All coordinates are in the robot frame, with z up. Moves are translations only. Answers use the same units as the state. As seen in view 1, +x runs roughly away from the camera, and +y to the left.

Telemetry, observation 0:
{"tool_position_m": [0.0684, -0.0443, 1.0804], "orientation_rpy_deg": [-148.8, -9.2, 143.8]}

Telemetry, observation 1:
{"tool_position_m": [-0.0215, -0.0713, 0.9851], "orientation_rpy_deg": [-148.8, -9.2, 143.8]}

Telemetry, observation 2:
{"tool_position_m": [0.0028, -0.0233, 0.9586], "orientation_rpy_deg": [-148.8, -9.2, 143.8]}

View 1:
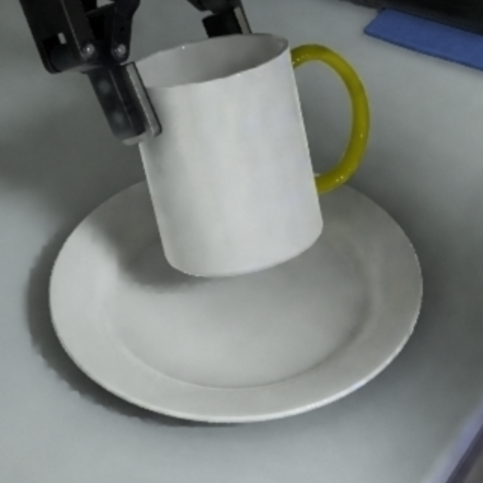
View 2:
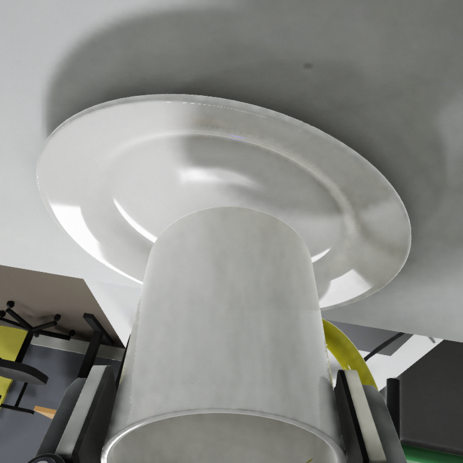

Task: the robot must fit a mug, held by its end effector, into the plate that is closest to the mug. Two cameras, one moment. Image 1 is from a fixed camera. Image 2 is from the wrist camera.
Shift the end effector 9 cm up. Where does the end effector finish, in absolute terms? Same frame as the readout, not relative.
[0.0028, -0.0233, 1.0486]
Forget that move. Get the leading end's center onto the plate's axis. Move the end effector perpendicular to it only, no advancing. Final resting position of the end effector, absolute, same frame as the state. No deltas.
[-0.0052, -0.0179, 0.9586]
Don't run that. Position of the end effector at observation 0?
[0.0684, -0.0443, 1.0804]
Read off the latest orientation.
[-148.8, -9.2, 143.8]
